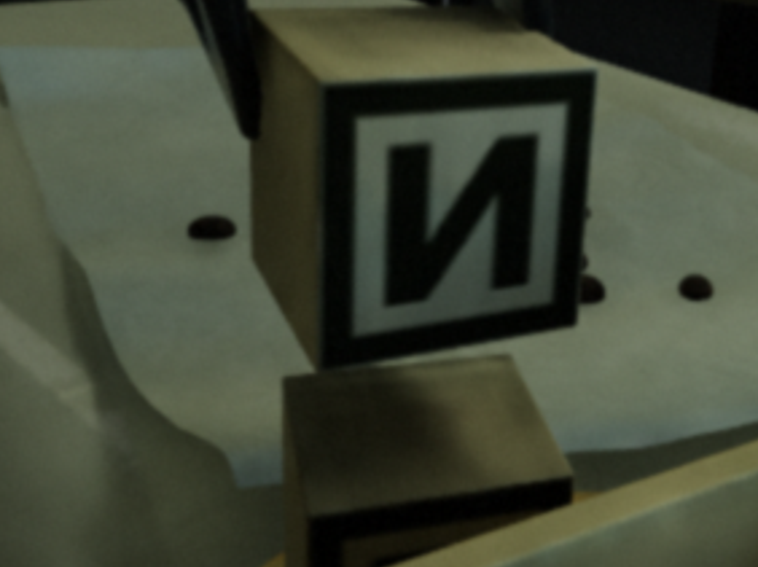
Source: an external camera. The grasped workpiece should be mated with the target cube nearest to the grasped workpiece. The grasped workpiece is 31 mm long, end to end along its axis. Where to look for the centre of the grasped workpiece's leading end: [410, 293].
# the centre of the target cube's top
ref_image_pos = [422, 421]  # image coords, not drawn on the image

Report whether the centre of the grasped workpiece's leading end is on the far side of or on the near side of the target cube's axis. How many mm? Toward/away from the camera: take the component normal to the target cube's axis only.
Far side, 2.4 mm

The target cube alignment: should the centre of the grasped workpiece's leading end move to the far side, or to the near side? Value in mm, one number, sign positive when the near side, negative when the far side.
+2.4

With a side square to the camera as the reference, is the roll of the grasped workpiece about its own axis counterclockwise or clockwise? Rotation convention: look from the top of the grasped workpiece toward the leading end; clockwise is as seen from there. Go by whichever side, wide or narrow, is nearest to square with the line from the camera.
Counterclockwise

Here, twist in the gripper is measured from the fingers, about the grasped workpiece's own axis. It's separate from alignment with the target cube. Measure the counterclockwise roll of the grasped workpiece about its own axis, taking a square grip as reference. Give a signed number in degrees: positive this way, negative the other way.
+11.2

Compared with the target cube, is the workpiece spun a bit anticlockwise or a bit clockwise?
anticlockwise

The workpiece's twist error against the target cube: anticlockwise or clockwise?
The twist error is anticlockwise.
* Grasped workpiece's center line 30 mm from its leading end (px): [415, 42]
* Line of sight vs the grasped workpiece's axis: 64.0 deg
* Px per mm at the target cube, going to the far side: 4.5
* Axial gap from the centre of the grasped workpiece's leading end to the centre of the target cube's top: 15.6 mm
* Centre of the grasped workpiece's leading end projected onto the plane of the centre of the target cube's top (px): [407, 410]
